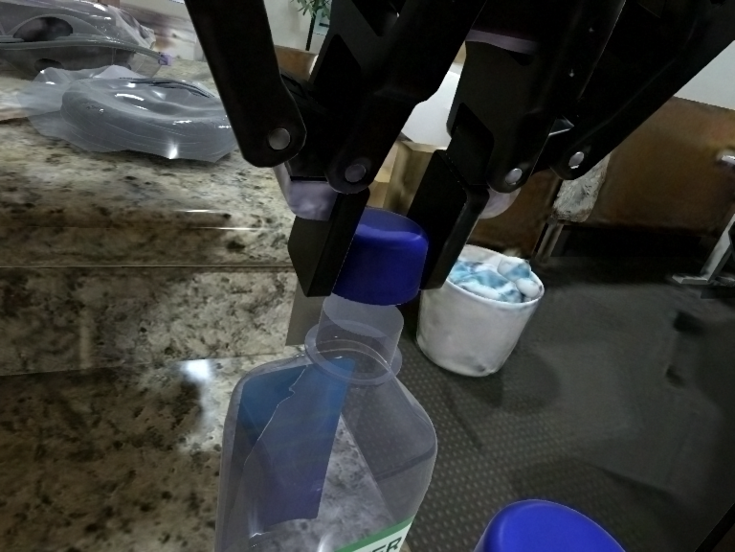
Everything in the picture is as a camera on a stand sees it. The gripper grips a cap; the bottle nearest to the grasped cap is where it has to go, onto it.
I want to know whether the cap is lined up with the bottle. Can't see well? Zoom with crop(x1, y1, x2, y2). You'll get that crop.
crop(290, 210, 500, 420)
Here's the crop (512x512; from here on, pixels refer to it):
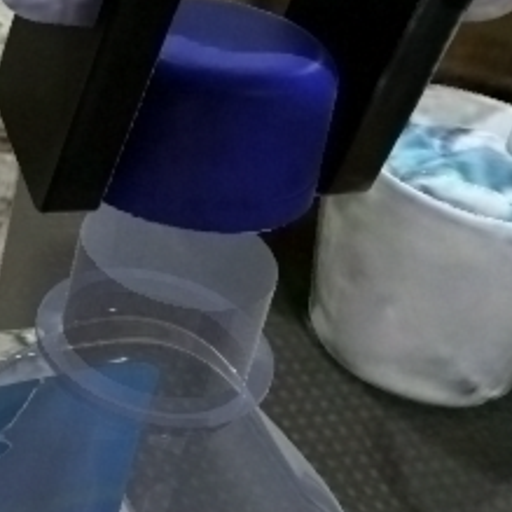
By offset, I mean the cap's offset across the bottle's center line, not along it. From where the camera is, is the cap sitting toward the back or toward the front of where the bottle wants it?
front
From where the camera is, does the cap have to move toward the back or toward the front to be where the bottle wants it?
back
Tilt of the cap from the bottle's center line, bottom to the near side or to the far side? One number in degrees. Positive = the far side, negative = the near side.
-2
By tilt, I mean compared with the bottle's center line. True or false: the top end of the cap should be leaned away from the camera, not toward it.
False
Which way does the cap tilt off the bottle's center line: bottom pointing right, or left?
Right
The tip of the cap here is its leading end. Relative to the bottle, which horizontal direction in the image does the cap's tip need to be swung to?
Left
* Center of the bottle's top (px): (180, 249)
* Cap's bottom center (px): (188, 172)
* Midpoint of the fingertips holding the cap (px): (184, 148)
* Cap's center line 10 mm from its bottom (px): (203, 97)
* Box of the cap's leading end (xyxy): [62, 116, 312, 237]
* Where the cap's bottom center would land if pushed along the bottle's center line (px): (167, 251)
